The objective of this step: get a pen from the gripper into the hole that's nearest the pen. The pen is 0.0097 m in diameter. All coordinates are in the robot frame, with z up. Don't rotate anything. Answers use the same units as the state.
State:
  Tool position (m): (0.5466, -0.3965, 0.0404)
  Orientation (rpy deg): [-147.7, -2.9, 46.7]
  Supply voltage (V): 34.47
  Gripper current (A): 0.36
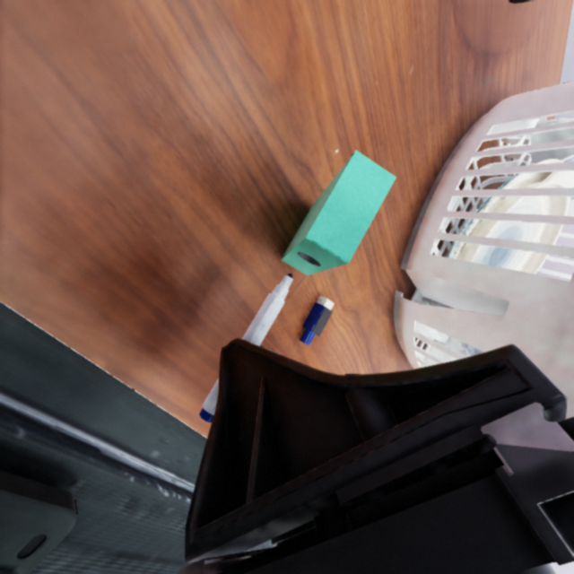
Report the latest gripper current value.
0.36 A
